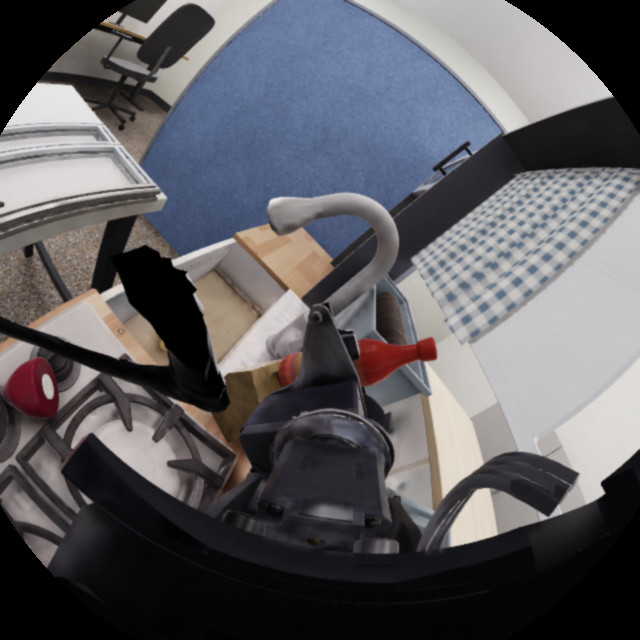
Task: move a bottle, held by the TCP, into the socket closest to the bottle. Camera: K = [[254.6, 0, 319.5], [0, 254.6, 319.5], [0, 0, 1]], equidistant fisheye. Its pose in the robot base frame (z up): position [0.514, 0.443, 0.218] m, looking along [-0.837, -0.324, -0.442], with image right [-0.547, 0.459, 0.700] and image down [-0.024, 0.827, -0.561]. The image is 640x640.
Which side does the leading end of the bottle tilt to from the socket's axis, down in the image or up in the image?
down

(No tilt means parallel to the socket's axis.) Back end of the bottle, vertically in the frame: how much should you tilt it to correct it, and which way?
2°, down

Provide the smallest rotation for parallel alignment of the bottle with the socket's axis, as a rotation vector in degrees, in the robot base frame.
[-1, 5, -2]

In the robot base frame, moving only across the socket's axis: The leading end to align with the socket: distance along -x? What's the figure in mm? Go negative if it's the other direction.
15.7

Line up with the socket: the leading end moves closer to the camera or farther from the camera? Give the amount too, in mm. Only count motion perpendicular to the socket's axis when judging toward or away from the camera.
17.1 mm farther

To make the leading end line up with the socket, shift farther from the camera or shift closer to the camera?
farther

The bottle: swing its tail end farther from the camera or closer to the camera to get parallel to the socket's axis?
closer

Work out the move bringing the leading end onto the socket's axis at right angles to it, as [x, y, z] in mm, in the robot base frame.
[-15.7, 11.5, -6.3]

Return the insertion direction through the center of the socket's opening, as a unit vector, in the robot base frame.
[0.10, -0.37, -0.92]

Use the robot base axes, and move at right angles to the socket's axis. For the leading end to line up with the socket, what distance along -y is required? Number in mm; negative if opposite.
-11.5
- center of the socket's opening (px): [279, 389]
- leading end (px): [287, 375]
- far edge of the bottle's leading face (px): [295, 375]
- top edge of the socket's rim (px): [277, 370]
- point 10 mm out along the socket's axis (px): [288, 389]
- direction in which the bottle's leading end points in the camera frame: [-0.90, 0.22, 0.36]
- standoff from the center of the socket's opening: 22.1 mm
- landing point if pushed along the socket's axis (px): [266, 377]
